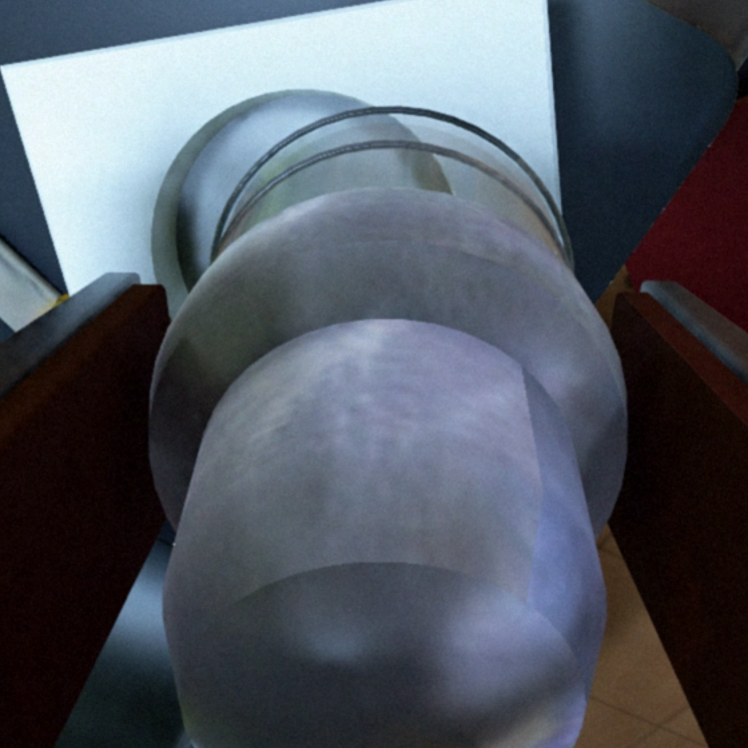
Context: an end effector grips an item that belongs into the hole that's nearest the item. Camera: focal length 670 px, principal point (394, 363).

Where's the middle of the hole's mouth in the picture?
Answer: (309, 259)
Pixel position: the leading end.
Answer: (391, 297)
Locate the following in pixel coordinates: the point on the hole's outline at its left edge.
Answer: (151, 259)
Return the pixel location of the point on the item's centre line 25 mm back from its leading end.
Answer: (389, 375)
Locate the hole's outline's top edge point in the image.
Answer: (302, 88)
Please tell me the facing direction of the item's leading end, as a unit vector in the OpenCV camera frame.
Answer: [0.00, -0.44, 0.90]
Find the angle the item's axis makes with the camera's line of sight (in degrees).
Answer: 20
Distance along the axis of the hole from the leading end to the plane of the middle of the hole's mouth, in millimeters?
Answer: Unclear from nearly end-on: probably 15 to 27 mm. A side view would help.
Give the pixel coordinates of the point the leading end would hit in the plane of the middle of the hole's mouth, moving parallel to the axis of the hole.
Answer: (393, 274)
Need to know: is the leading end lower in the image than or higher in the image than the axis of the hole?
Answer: Lower
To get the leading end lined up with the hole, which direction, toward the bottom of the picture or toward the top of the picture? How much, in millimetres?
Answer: 2.6 mm up
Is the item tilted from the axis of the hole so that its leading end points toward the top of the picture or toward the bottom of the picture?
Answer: Up
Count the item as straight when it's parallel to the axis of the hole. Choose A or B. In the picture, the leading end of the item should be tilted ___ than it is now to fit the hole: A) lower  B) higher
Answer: A
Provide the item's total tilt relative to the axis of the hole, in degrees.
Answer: 8
